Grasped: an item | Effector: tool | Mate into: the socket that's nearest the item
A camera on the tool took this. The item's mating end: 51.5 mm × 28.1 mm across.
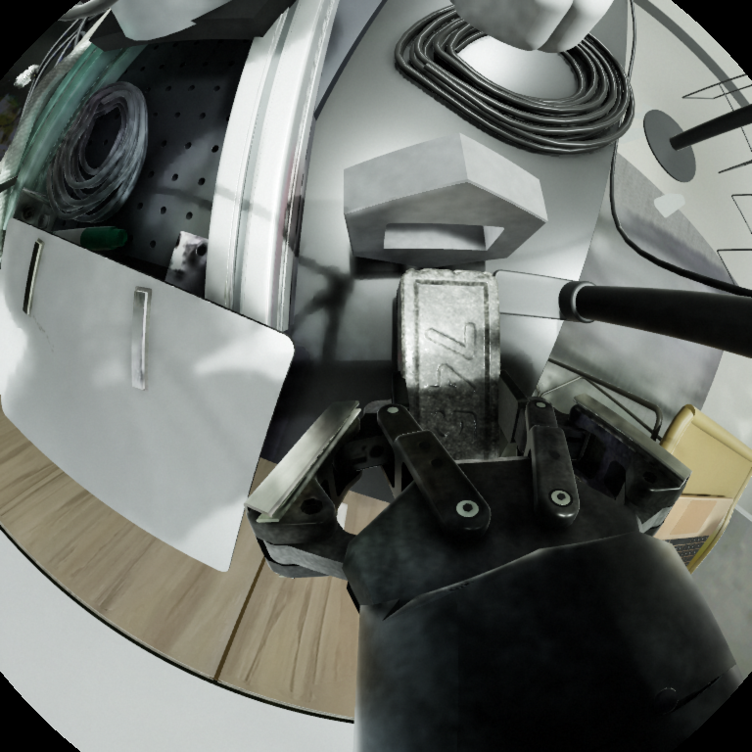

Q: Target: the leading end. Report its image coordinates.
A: [444, 274]

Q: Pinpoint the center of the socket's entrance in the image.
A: [441, 237]

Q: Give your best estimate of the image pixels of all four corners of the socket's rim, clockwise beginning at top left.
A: [384, 223], [506, 227], [486, 250], [383, 248]

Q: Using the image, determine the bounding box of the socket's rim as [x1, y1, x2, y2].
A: [383, 223, 506, 250]

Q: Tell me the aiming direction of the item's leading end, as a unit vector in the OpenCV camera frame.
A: [-0.02, -1.00, -0.02]

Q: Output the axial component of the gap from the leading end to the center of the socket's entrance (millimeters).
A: 8 mm

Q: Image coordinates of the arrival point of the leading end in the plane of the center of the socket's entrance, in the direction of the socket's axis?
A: [443, 259]

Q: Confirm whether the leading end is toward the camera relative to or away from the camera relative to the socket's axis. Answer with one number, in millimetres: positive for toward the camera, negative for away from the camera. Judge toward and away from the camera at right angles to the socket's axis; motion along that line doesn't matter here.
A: -32

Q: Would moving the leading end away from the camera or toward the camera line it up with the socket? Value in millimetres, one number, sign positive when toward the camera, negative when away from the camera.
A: 32

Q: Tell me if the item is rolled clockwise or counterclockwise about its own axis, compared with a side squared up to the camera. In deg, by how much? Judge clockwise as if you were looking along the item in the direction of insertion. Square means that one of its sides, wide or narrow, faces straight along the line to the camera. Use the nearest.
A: clockwise, 12°

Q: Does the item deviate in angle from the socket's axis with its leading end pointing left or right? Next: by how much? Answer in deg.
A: right, 1°

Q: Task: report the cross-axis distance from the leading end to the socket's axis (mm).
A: 32 mm
